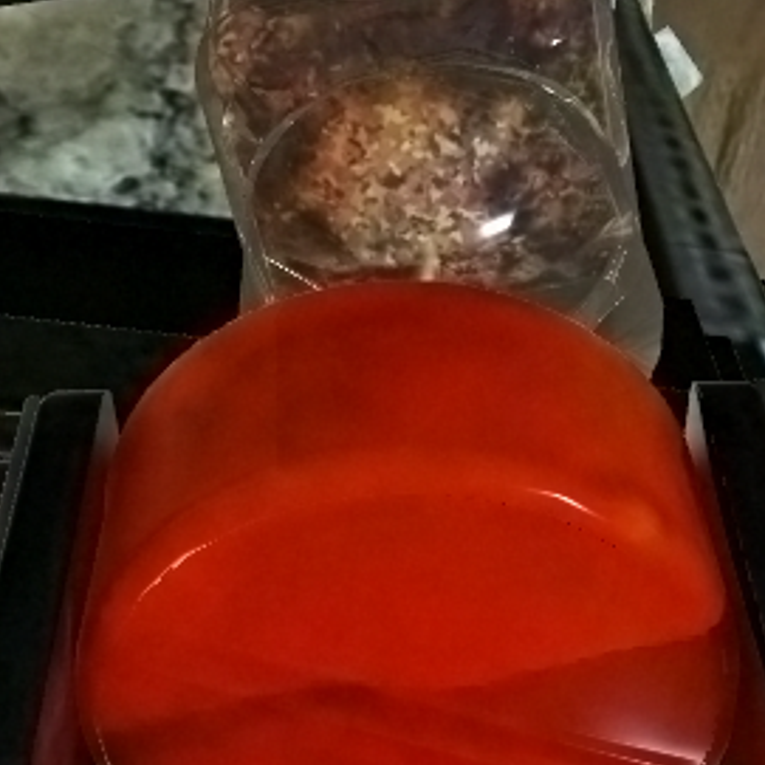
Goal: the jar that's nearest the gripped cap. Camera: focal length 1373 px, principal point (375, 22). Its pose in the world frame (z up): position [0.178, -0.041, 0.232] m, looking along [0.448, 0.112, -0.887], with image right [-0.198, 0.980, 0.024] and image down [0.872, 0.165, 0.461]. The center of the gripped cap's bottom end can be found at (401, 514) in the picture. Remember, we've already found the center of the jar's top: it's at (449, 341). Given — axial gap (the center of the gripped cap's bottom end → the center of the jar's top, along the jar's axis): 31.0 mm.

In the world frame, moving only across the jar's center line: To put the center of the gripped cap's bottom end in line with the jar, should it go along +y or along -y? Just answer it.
+y
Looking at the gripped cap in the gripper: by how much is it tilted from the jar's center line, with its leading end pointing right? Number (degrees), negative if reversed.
0.9
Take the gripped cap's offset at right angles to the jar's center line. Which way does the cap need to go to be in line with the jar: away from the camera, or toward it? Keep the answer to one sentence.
It needs to go away from the camera.
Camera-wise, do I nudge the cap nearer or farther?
farther
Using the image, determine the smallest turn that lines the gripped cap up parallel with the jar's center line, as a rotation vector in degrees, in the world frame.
[-1, 0, 0]
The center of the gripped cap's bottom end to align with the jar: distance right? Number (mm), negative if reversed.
7
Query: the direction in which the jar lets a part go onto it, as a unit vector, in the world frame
[0.00, 0.00, -1.00]
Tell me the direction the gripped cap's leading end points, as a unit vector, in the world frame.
[0.00, 0.02, -1.00]
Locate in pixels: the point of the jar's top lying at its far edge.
(460, 498)
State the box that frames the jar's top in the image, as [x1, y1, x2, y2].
[238, 162, 663, 498]
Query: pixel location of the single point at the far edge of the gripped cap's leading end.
(420, 710)
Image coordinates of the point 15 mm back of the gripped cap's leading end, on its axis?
(406, 648)
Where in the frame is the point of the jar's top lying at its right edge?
(666, 324)
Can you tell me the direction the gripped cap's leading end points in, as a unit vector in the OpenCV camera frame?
[-0.01, -0.45, 0.89]
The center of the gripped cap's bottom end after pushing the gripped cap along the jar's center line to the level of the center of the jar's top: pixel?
(391, 307)
